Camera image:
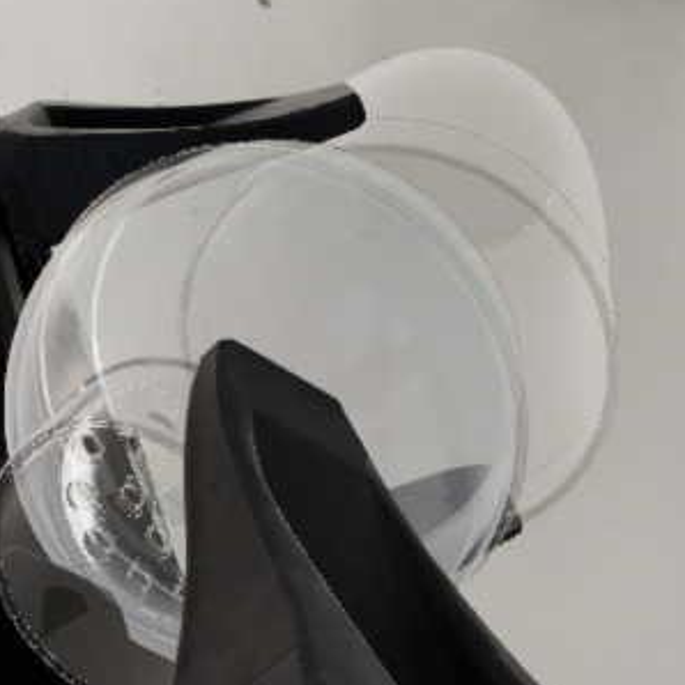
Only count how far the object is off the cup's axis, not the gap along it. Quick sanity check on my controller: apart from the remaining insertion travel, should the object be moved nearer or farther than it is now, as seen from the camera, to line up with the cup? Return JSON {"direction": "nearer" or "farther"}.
{"direction": "farther"}
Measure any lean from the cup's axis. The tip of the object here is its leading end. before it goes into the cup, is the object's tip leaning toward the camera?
no
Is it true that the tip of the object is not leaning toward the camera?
Yes
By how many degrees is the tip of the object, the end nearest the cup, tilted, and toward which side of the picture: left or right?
4.1° to the right
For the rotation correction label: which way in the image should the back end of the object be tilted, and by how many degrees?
Right, 4.1°
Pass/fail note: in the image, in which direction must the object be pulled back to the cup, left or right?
Right
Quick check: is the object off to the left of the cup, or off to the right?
It's off to the left.
